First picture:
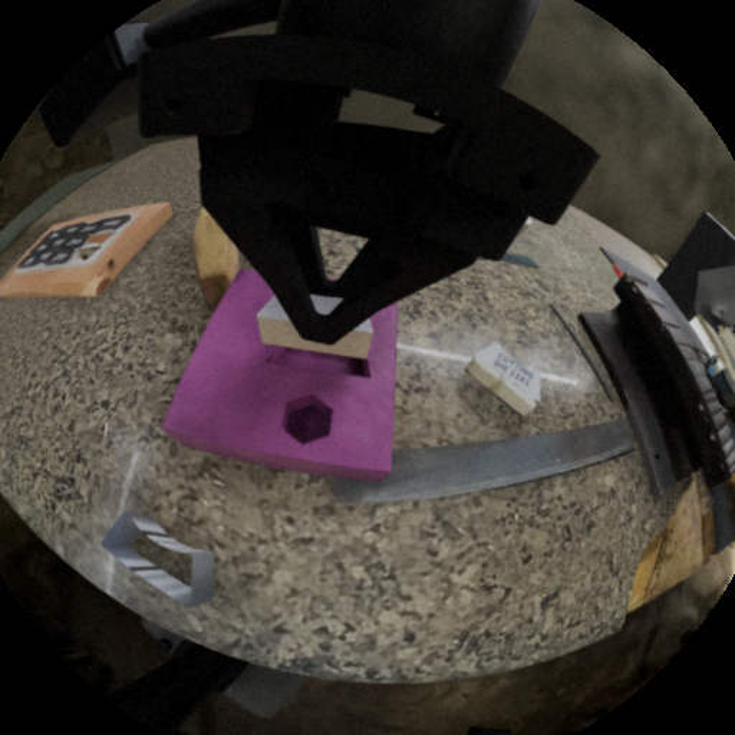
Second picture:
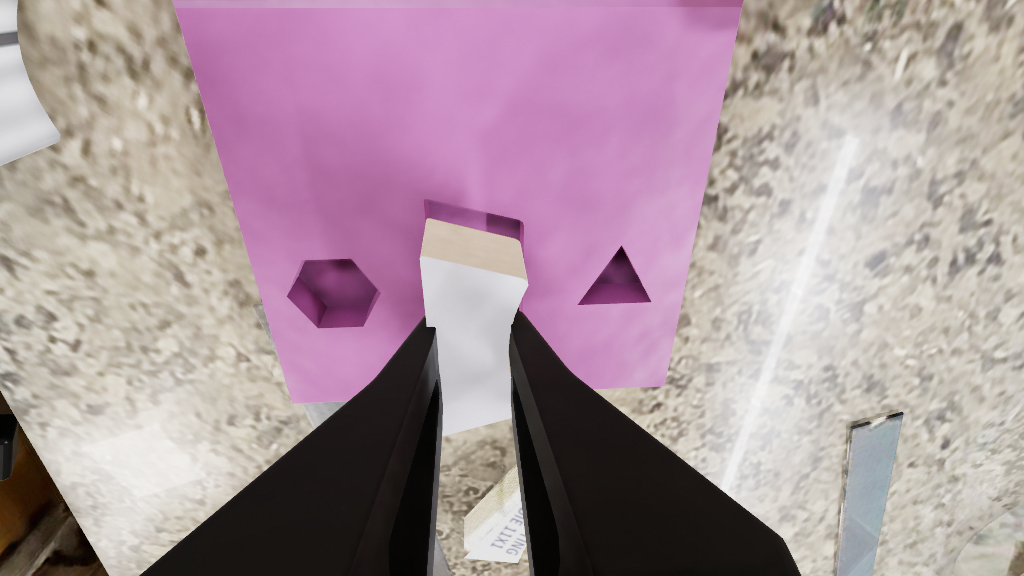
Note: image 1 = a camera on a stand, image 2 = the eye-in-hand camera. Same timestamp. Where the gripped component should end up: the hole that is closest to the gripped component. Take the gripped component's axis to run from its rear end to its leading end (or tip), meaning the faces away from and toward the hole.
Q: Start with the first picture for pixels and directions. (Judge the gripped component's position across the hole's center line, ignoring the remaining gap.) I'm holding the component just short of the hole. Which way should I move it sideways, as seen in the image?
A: Right.
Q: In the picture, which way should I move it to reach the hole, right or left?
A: right
